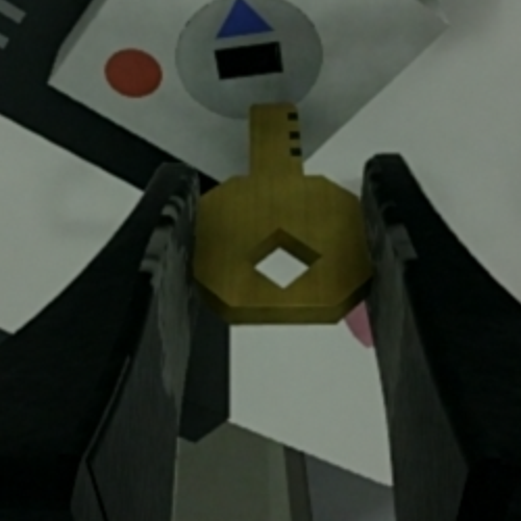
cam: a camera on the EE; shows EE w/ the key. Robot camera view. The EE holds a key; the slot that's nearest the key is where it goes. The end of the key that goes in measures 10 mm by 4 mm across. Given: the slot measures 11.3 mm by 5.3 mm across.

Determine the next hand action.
Turn the key 7° counterclockwise, as seen from its tail end. Shift the key 4.2 mm left and 7.7 mm toward the camera. Then push it straight in.
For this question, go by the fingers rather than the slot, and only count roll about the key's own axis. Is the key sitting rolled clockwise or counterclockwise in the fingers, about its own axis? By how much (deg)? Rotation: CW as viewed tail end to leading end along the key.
clockwise, 2°
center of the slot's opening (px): (248, 61)
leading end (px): (272, 106)
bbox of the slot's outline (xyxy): [217, 44, 280, 77]
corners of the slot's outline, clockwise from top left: (217, 52), (276, 44), (280, 69), (222, 77)
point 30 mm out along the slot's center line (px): (251, 153)
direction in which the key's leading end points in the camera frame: [0.01, -0.68, 0.74]
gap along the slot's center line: 5.4 mm
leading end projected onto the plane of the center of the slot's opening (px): (270, 91)
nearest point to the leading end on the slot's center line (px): (249, 75)
